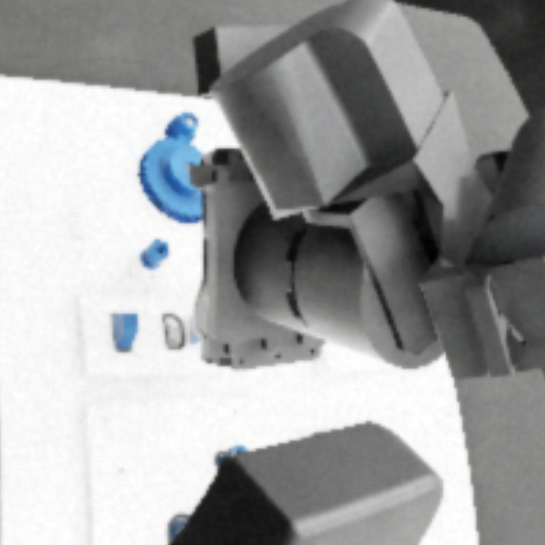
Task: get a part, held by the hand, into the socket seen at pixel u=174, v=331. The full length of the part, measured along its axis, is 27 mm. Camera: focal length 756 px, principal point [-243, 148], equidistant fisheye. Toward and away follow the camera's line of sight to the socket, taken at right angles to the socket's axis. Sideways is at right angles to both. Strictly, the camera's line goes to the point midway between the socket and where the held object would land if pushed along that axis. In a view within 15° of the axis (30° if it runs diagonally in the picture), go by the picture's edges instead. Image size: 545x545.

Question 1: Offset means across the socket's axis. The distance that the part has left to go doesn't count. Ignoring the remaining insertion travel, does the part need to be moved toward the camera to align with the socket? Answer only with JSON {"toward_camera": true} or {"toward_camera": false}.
{"toward_camera": true}

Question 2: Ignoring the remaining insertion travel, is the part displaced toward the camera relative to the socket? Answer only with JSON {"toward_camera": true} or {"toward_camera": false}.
{"toward_camera": false}

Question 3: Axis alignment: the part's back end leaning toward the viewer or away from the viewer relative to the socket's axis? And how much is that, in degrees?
Hard to tell from this view: somewhere between 41° toward and 2° toward. A closer look or another angle would help.

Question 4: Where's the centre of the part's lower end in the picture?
[195, 331]

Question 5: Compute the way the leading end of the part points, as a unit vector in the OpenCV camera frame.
[0.18, 0.54, 0.82]

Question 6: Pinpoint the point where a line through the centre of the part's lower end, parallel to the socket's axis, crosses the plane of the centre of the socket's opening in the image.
[192, 333]
